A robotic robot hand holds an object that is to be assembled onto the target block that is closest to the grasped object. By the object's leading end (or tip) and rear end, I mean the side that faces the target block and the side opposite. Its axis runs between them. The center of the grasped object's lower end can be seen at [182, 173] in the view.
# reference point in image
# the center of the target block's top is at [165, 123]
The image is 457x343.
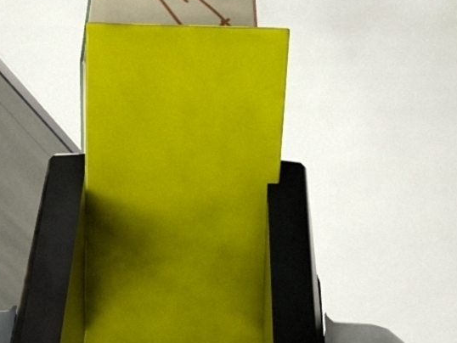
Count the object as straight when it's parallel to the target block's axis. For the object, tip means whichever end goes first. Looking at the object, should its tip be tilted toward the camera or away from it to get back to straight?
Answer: toward
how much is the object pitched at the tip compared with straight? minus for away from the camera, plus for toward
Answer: -9.8°
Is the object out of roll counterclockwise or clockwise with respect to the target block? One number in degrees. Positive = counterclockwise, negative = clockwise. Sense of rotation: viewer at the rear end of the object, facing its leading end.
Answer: 3.3
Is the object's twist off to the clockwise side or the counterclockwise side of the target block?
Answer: counterclockwise
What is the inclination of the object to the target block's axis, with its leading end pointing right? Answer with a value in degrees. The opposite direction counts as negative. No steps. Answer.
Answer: 0.9
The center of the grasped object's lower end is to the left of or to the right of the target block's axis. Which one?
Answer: right
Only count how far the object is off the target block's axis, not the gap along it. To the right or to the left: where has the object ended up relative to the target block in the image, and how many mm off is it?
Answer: To the right, 3.3 mm
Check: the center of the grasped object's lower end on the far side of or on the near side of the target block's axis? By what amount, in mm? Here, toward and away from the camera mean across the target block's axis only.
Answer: 2.2 mm to the near side
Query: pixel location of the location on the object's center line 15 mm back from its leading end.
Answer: [180, 242]
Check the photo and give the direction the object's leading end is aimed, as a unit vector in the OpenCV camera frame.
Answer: [0.01, -0.61, 0.79]
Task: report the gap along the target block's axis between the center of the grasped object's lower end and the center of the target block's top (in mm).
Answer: 12.6
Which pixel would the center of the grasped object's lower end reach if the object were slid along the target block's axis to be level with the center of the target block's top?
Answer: [183, 116]
